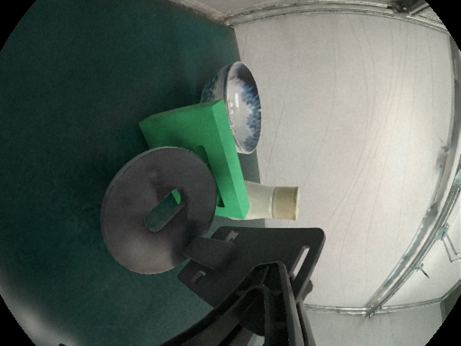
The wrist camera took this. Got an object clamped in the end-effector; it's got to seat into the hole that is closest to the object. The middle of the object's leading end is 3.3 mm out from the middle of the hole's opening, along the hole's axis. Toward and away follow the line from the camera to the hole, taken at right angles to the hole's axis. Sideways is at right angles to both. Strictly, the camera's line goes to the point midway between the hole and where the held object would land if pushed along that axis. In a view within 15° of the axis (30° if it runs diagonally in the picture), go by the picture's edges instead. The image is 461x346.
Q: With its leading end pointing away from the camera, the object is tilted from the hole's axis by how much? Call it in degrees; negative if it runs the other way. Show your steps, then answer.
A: If it were straight, the object would be seen about 48° from end-on
It's seen about 60° from end-on
Its rear end leans 60 - 48 = 12° farther from the camera, so its leading end points closer to the camera
Answer: -12
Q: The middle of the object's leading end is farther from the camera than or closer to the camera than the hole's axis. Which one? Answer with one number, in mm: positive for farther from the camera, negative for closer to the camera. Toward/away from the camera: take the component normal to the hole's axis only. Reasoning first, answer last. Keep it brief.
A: Leading end at [211, 175], hole at [210, 180]
Gap along the axis ≈ 3.3 mm
Pushed straight in, it lands at [212, 172]
Its miss has a component of 7.6 px closer to the camera
Scale that way ≈ 0.86 px/mm
Offset = 7.6 / 0.86 = 8.8 mm
Answer: -8.8
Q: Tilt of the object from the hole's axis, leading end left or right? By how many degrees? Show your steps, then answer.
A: Leading end at [211, 175]
50 mm back along its center line: [161, 222]
If it were straight, that would be at [173, 226]
The difference has a component of 13.2 px left
At about 1.66 px/mm, that's 13.2 / 1.66 = 8.0 mm
Its rear end leans asin(8.0 / 50) = 9° that way, so its leading end points right
Answer: 9° right
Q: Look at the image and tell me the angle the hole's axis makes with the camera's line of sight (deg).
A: 49
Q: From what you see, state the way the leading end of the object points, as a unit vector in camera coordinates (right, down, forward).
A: [0.57, -0.58, 0.58]
